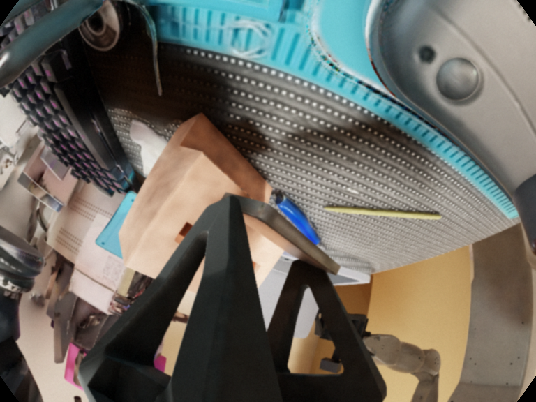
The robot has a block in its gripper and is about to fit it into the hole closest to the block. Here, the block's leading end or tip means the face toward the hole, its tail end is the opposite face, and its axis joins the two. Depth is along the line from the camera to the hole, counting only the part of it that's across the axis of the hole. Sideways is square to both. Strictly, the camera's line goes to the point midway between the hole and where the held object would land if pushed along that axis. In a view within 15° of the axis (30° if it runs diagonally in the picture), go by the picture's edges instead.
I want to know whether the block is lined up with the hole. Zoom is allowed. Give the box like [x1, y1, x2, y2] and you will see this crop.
[90, 80, 350, 340]
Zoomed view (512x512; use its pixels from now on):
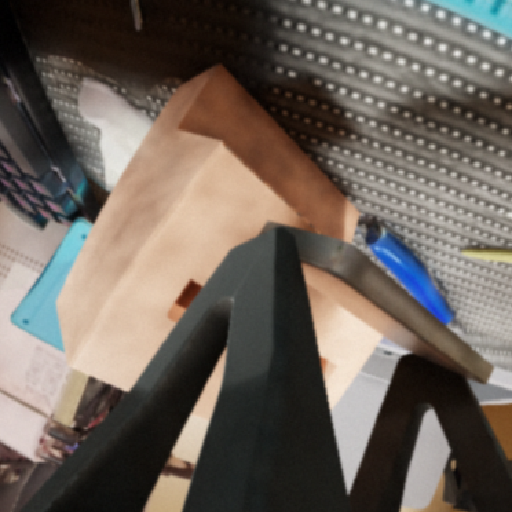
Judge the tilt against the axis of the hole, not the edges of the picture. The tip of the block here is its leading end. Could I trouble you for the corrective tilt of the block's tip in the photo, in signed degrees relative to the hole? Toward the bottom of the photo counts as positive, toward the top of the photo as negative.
-5°
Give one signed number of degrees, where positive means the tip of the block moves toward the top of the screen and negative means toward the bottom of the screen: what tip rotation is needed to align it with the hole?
5
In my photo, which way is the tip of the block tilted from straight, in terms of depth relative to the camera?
Away from the camera
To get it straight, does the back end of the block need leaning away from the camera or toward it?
Away from the camera
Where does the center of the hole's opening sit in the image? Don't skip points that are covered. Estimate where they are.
(264, 346)
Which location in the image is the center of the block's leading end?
(340, 295)
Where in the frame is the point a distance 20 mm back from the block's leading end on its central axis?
(401, 320)
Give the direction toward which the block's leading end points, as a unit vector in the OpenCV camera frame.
[-0.63, -0.15, 0.76]
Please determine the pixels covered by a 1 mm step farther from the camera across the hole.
2.7
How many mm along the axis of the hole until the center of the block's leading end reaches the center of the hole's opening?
18 mm
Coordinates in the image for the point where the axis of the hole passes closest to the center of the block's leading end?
(301, 381)
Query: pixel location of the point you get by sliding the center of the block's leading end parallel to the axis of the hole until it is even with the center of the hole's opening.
(298, 269)
